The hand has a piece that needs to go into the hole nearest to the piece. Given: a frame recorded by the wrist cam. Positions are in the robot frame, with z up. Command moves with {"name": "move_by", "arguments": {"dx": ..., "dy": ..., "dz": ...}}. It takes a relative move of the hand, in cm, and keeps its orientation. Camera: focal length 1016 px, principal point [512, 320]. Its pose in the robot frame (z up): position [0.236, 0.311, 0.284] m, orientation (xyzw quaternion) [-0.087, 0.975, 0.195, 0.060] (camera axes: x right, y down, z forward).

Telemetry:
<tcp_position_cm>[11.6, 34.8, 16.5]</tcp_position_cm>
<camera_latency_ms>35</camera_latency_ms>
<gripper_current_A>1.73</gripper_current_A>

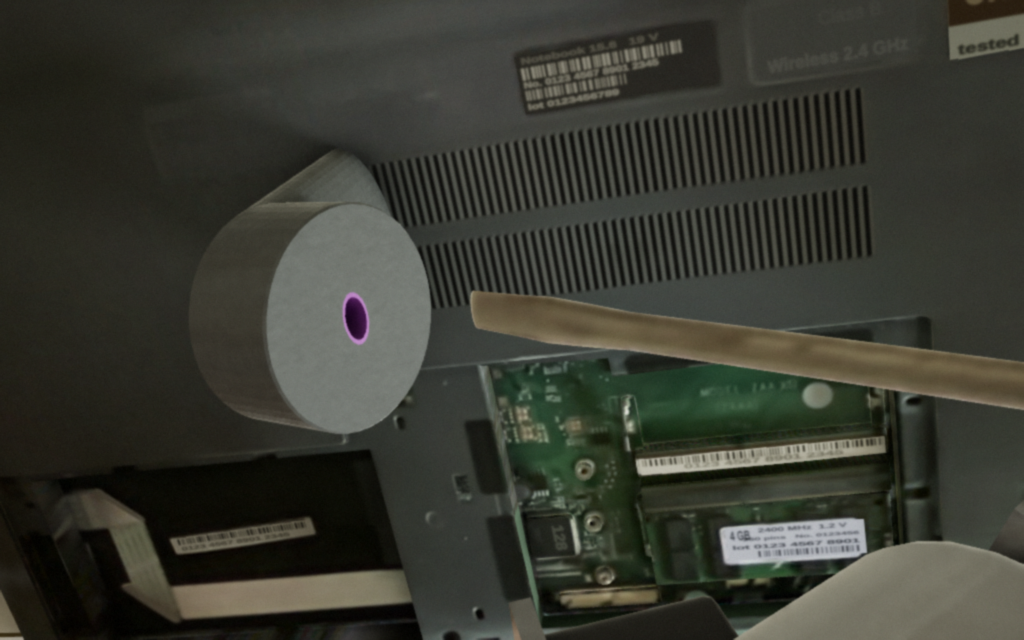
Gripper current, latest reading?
1.73 A

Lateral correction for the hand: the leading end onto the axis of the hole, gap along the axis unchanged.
{"name": "move_by", "arguments": {"dx": -0.2, "dy": 0.4, "dz": -0.1}}
